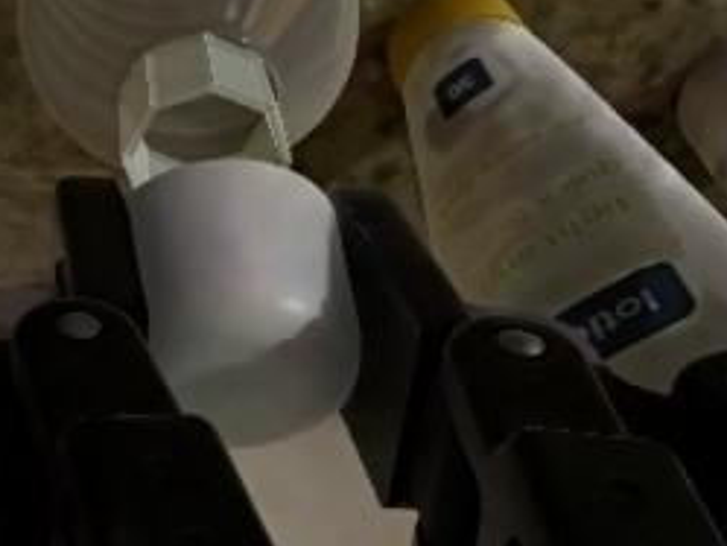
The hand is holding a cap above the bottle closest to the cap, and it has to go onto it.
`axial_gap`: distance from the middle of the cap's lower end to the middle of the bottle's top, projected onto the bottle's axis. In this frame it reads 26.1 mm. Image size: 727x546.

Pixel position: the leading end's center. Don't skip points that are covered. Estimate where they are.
(219, 244)
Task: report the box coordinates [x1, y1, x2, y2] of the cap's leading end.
[100, 156, 339, 322]
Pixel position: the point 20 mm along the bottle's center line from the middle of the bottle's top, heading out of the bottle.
(216, 232)
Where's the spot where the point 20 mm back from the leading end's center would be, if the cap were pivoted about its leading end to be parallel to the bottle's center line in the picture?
(233, 336)
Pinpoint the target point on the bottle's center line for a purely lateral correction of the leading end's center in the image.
(220, 256)
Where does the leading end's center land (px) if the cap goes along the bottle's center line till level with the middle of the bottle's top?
(205, 149)
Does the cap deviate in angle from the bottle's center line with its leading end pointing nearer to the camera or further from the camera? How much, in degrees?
Nearer, 16°
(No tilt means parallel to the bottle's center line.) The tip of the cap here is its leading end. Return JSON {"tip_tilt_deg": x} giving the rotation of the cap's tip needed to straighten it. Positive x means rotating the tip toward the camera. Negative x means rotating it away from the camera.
{"tip_tilt_deg": -16}
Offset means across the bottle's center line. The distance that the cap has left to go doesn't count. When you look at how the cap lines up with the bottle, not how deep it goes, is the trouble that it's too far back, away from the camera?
No
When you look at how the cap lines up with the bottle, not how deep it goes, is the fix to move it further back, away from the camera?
Yes
